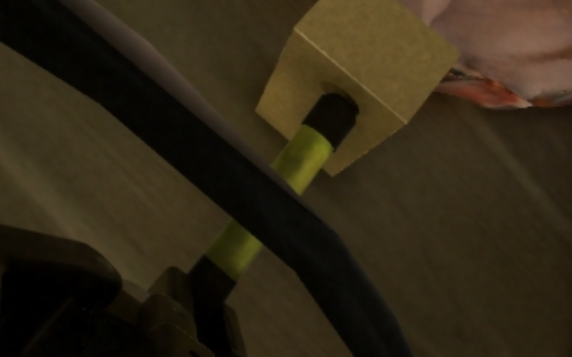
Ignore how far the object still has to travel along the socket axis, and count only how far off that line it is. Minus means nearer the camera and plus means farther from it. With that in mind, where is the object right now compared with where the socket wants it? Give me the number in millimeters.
-7.4 mm

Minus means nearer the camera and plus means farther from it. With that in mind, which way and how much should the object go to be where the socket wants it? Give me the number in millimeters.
+7.4 mm

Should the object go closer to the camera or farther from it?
Farther

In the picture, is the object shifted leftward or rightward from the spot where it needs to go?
It's shifted rightward.

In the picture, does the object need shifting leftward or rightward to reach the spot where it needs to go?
It needs shifting leftward.

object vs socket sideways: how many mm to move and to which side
2.1 mm, left

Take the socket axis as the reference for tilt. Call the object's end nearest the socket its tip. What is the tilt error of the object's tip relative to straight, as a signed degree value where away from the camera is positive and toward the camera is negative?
-5°

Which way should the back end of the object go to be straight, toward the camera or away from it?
Toward the camera, by 5°.

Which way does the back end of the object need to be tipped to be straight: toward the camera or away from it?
The back end needs to be tipped toward the camera.
